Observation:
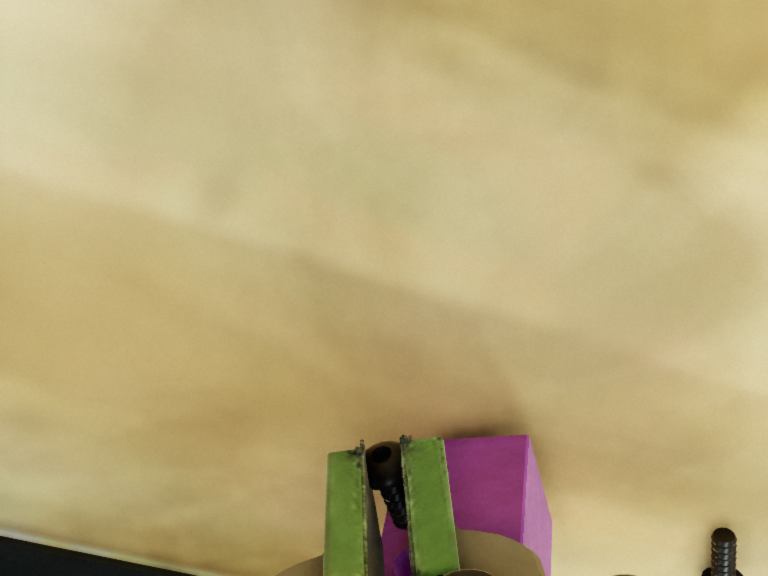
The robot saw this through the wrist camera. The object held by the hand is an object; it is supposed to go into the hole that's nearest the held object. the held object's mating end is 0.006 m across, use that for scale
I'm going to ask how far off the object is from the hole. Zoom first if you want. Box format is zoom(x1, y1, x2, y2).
zoom(300, 356, 520, 576)
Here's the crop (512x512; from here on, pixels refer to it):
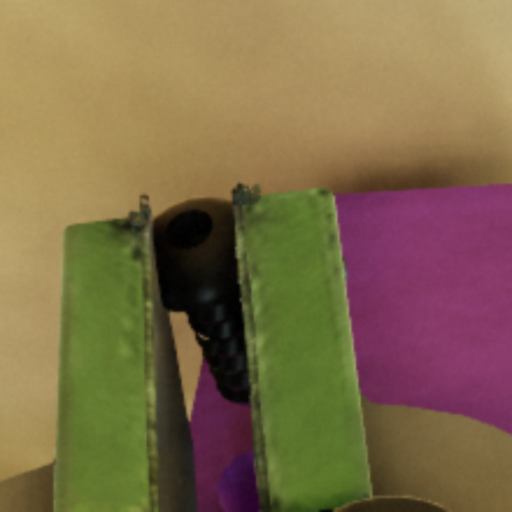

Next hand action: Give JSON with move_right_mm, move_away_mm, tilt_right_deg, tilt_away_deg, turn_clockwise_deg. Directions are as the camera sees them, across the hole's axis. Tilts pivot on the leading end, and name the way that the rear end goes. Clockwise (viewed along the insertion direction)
{"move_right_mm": -3.0, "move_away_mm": -5.1, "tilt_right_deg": 0, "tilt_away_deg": 1, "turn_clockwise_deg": 0}

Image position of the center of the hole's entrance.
[258, 484]

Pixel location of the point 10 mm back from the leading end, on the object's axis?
[221, 305]

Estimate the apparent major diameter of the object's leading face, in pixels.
71

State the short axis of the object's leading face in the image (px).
55

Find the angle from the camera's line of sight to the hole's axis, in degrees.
38

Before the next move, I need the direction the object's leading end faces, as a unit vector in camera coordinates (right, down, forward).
[0.27, 0.77, 0.58]

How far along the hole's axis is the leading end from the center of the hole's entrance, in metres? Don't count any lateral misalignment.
0.006 m
